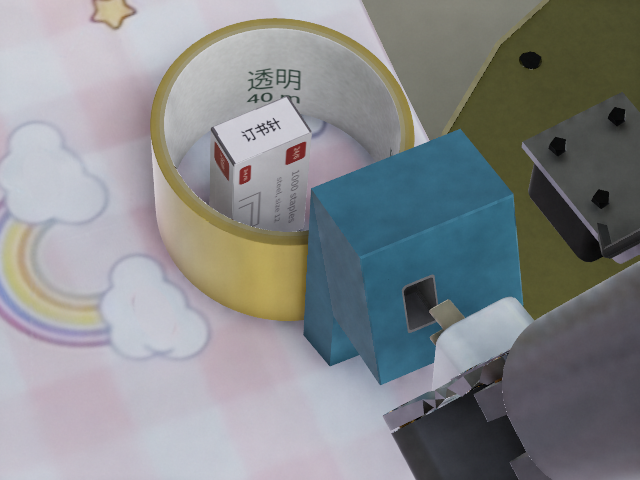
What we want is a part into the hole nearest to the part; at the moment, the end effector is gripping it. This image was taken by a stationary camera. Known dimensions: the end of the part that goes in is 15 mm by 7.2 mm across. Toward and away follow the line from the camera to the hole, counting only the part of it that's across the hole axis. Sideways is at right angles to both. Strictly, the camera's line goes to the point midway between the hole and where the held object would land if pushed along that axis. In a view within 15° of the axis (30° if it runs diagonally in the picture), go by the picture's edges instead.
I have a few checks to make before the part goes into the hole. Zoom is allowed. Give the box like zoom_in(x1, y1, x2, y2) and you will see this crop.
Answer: zoom_in(350, 230, 510, 390)
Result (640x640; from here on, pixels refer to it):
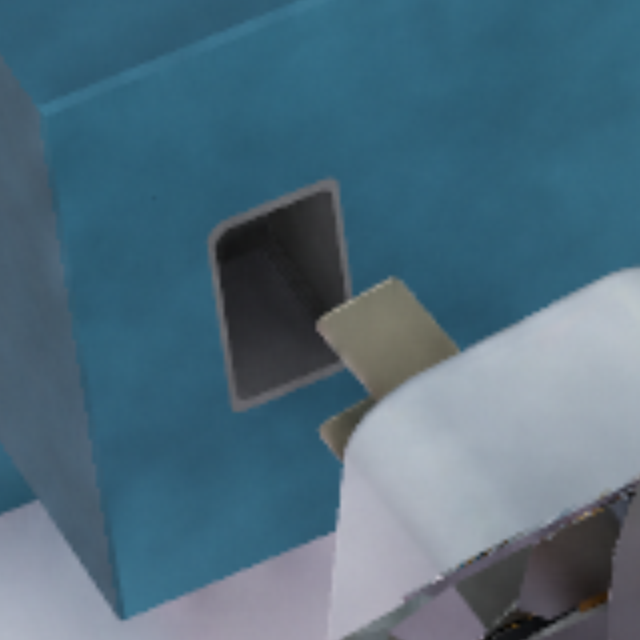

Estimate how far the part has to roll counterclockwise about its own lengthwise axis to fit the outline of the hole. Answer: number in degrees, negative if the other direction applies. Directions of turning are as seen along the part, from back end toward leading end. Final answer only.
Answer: -0.9

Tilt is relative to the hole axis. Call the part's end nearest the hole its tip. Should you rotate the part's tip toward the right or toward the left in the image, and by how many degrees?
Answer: Toward the right, 2.1°

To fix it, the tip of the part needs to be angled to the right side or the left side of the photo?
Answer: It needs to be angled to the right side.

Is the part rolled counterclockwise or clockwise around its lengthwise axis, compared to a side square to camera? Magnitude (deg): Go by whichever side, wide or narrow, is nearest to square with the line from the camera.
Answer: clockwise, 19.9°

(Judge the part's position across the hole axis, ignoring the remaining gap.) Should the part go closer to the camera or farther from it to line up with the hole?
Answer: Farther

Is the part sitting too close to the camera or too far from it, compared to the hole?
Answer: Too close

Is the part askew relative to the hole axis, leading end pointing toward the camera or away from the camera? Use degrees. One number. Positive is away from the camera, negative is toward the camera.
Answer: -14.4
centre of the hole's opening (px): (284, 296)
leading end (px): (353, 350)
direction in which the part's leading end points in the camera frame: [-0.53, -0.69, 0.50]
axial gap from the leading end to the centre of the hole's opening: 12 mm
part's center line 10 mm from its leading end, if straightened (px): (418, 440)
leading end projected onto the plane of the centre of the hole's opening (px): (274, 241)
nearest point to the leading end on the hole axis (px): (362, 404)
